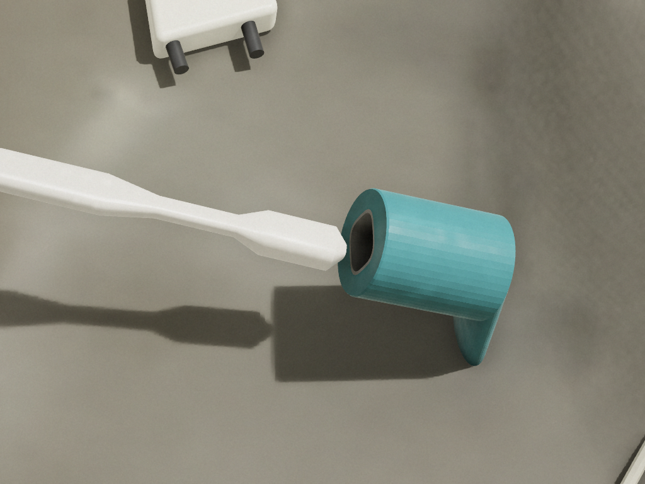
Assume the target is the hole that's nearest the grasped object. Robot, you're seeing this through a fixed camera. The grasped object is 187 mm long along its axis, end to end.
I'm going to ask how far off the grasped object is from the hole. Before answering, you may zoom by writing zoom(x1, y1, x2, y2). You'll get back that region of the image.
zoom(200, 170, 390, 360)
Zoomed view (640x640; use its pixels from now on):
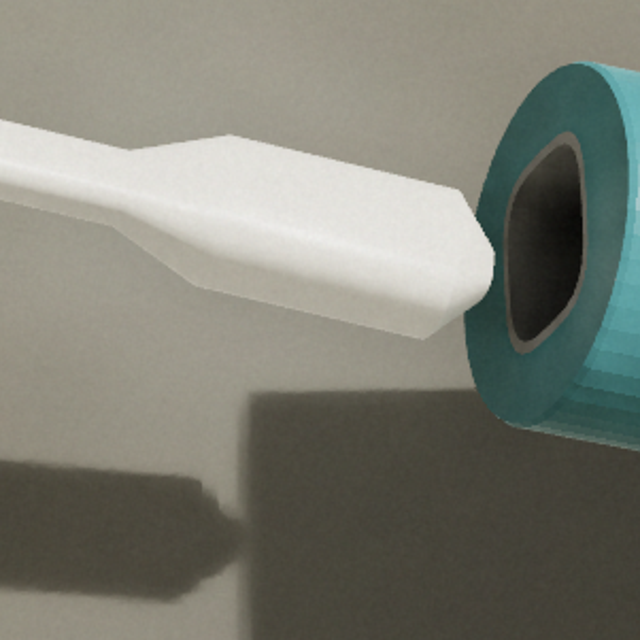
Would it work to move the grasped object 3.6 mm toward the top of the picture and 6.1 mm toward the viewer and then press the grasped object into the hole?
No. Swing the grasped object's back end 2° toward the bottom of the picture and 9° toward the viewer, pivoting on its leading end. Then make that move, and push it straight in.
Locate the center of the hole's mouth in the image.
(544, 242)
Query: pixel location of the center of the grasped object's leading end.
(485, 275)
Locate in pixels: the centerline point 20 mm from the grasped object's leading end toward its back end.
(258, 221)
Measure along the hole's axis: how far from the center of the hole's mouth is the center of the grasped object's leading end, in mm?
2.0 mm
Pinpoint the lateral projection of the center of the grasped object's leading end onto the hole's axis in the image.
(523, 238)
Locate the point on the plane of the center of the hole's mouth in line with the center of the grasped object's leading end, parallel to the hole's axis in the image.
(506, 279)
